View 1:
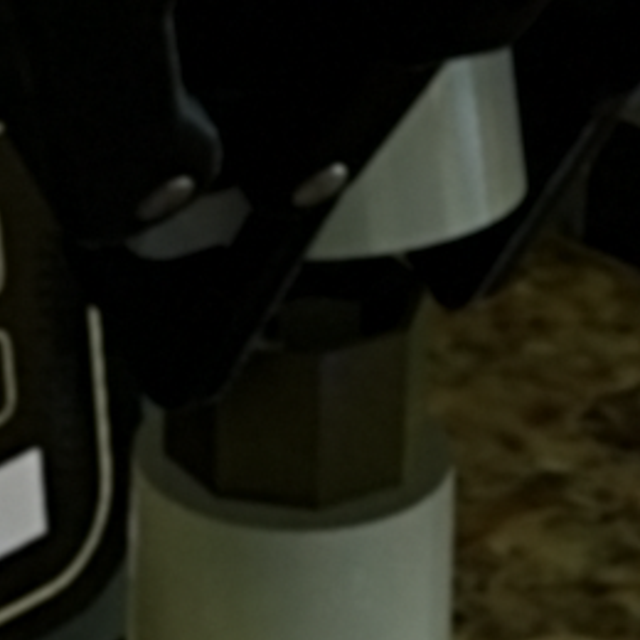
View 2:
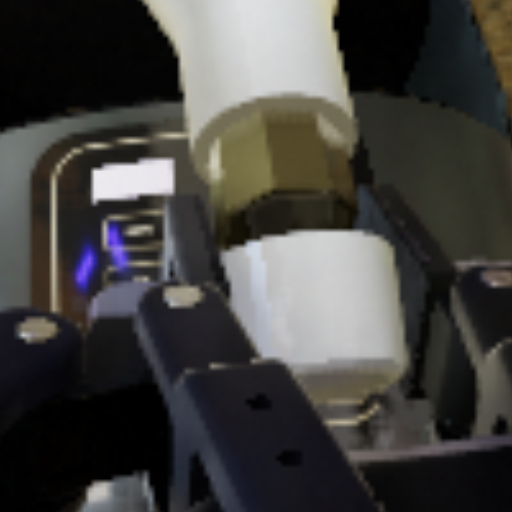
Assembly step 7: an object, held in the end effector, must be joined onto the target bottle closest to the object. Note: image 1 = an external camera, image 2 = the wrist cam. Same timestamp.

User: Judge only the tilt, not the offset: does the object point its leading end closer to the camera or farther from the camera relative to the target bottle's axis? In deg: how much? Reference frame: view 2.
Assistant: closer, 11 deg
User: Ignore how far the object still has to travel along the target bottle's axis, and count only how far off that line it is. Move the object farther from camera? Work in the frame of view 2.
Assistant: Yes
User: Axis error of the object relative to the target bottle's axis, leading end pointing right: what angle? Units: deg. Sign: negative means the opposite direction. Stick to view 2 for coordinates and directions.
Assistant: 2
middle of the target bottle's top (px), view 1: [298, 291]
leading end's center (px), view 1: [358, 200]
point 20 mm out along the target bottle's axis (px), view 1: [303, 99]
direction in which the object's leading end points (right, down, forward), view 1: [0.12, 0.92, 0.37]
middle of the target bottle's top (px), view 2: [288, 227]
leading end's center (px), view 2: [297, 267]
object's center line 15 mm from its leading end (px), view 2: [308, 358]
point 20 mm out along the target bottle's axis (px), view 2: [304, 330]
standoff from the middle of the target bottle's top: 12 mm
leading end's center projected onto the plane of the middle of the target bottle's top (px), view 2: [287, 204]
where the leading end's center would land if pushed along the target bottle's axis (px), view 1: [354, 318]
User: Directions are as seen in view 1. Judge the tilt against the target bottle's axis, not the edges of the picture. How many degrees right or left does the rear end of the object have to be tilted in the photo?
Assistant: 8° right.
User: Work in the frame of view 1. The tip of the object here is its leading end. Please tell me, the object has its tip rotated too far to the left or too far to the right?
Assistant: Too far to the right.
